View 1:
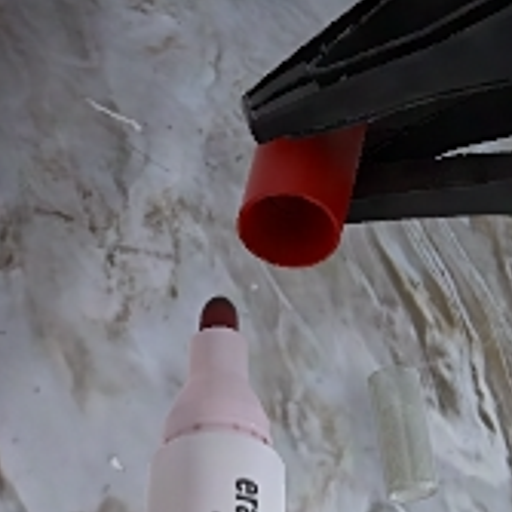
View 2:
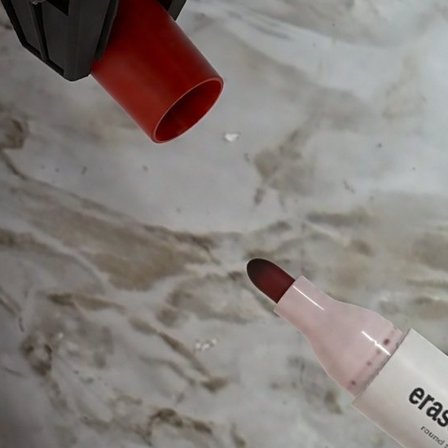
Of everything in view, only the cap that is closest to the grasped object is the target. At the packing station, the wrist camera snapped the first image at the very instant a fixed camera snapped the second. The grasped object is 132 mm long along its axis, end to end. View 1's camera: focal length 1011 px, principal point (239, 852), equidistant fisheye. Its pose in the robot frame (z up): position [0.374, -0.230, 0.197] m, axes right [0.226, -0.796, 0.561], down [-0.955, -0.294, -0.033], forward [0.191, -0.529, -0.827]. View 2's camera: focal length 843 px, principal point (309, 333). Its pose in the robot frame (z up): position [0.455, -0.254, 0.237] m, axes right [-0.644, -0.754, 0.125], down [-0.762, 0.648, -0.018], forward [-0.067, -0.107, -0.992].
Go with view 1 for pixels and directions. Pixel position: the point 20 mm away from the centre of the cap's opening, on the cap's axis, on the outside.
(268, 317)
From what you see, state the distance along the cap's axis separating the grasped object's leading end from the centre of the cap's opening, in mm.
26 mm
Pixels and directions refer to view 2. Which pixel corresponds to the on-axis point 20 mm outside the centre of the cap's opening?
(267, 201)
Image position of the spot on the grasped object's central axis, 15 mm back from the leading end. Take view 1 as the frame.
(217, 389)
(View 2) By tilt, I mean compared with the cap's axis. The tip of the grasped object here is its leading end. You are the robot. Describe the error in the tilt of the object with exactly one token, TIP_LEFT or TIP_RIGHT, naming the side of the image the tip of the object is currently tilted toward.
TIP_LEFT
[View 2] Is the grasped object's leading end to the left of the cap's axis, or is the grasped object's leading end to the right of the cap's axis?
left
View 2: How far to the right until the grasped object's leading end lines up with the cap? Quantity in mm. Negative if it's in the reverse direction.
9
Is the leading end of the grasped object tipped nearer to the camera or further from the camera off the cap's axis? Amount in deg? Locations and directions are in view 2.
nearer, 1.0°
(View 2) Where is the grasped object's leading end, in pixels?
(248, 262)
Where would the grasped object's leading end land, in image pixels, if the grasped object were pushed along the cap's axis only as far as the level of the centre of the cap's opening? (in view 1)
(252, 184)
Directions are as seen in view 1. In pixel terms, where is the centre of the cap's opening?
(288, 230)
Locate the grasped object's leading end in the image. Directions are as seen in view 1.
(219, 298)
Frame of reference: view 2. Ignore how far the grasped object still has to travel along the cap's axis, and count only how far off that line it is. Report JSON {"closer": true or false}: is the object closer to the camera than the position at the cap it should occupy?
{"closer": true}
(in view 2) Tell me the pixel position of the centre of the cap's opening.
(188, 111)
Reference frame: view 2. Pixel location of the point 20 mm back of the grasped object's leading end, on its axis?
(347, 340)
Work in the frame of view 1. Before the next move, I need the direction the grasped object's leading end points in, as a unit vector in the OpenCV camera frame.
[0.01, -0.98, 0.18]
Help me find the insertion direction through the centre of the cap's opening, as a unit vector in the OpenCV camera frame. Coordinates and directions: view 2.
[-0.65, -0.76, 0.04]
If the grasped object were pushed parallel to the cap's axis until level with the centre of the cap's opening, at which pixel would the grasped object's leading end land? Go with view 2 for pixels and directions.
(142, 139)
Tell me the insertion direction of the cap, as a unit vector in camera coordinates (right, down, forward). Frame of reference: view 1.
[0.16, -0.95, 0.28]
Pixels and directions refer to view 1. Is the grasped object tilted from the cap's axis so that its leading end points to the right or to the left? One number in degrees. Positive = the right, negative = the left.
-9.8
